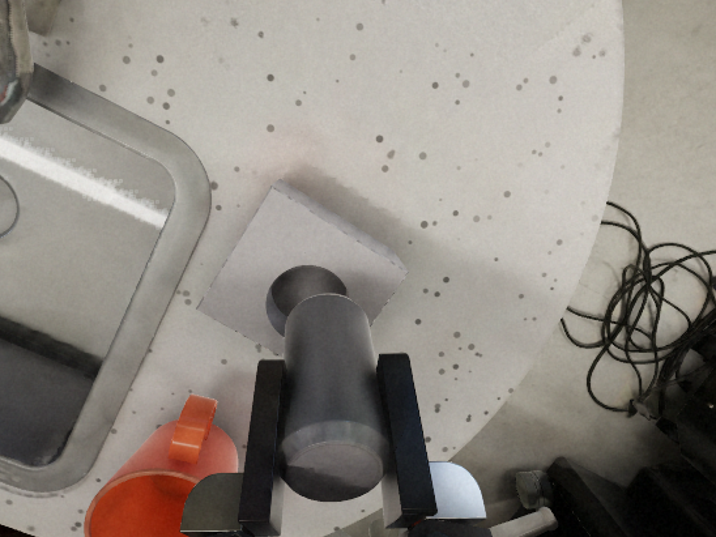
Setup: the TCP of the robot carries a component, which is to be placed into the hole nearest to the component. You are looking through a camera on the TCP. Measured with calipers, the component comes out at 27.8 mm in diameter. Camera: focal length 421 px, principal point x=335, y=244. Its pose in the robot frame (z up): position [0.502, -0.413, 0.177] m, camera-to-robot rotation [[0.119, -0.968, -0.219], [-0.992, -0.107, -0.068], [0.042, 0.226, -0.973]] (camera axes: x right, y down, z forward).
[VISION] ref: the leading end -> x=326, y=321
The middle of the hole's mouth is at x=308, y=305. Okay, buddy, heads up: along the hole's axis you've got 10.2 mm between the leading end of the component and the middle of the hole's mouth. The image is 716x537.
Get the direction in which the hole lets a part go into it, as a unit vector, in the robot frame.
[0.00, 0.00, -1.00]

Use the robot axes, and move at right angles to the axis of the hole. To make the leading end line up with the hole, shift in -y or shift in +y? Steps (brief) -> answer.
Move right ≈ -6.6 mm, along [0.11, -0.99, 0.00]
Move away from the camera ≈ -1.7 mm, along [-0.99, -0.11, 0.00]
y: -6.6 × -0.99 + -1.7 × -0.11 = 6.7 mm
Final answer: +y

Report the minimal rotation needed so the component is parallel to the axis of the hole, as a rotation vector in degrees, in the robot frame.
[-3, 16, 0]

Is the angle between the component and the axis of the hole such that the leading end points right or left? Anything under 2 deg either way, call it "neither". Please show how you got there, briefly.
Leading end at x=326, y=321
50 mm back along its center line: x=333, y=456
If it were straight, that would be at x=331, y=410
The difference has a component of 3.1 px right
At about 4.32 px/mm, that's 3.1 / 4.32 = 0.7 mm
Its rear end leans asin(0.7 / 50) = 1° that way, so its leading end points left
Final answer: neither

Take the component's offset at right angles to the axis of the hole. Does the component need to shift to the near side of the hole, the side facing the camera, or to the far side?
near

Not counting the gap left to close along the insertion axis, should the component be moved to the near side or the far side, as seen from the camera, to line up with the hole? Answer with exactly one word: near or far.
near

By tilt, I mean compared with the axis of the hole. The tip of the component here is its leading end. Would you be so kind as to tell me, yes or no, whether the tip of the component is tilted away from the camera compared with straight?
No

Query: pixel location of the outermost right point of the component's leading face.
x=363, y=320

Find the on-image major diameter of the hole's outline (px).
84 px

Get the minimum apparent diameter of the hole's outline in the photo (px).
79 px

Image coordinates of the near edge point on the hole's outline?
x=307, y=265

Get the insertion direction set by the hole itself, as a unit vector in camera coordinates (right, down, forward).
[-0.04, -0.23, 0.97]

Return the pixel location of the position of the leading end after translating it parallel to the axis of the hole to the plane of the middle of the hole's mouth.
x=326, y=309
